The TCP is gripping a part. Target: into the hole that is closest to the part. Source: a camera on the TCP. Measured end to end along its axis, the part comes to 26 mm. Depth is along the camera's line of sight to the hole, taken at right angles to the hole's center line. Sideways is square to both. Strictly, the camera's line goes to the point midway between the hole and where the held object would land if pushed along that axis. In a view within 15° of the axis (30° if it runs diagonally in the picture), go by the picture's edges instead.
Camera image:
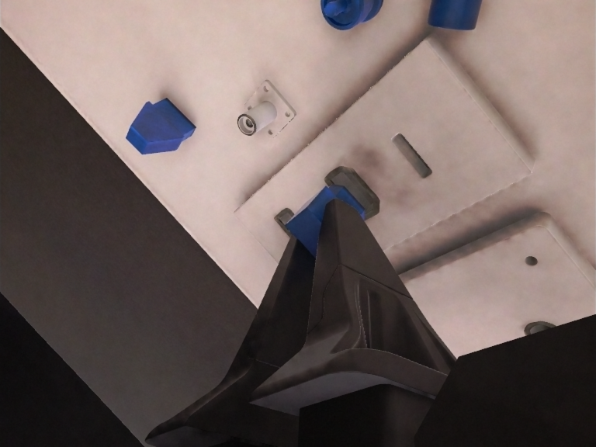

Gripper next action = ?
Tilt the part's rear end 4.9° farther from the camera, pivoting on its leading end. Move the part 0.6 mm farther from the camera. Then guide it straight in.
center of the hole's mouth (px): (354, 192)
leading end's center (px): (346, 203)
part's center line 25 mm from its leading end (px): (318, 239)
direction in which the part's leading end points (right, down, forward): [0.44, -0.49, 0.75]
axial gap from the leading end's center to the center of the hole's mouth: 8.3 mm
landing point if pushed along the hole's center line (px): (355, 192)
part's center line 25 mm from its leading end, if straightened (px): (313, 242)
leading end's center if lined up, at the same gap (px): (344, 203)
